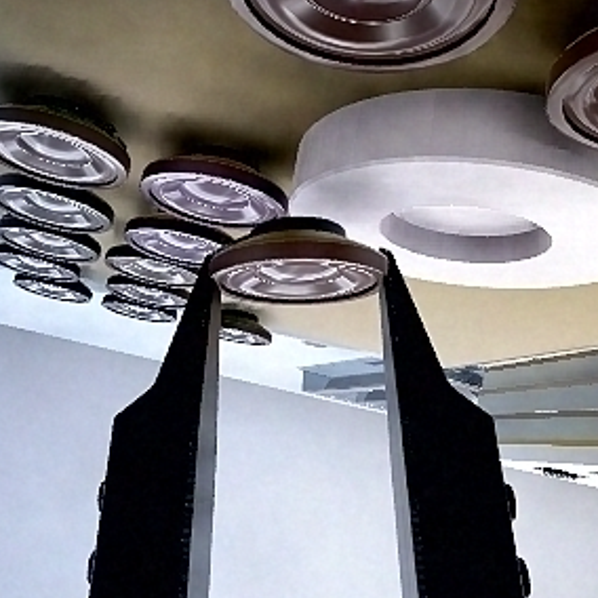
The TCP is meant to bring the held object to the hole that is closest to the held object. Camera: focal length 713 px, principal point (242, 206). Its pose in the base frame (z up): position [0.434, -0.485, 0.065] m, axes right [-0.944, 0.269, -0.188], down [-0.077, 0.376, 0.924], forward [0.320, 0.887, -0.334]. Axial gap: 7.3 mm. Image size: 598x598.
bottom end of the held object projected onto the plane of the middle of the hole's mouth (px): (303, 195)

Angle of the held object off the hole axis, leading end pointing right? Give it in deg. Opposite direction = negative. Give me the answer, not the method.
-10

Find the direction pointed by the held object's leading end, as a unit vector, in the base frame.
[0.17, -0.03, -0.98]
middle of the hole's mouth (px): (462, 236)

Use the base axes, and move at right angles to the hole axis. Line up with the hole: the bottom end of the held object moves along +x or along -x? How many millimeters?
-x, 29 mm
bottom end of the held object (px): (297, 230)

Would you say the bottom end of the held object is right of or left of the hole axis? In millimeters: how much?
left, 31 mm

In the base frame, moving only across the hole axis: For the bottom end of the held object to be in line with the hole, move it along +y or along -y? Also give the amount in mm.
+y, 16 mm
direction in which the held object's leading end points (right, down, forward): [0.01, -0.93, 0.36]

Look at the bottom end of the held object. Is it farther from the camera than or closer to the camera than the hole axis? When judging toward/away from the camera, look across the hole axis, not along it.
closer

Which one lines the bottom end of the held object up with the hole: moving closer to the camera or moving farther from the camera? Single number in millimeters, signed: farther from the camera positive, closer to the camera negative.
+12
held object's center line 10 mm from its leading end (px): (298, 282)

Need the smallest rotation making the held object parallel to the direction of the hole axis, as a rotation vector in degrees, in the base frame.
[2, 10, 0]
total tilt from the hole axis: 10°
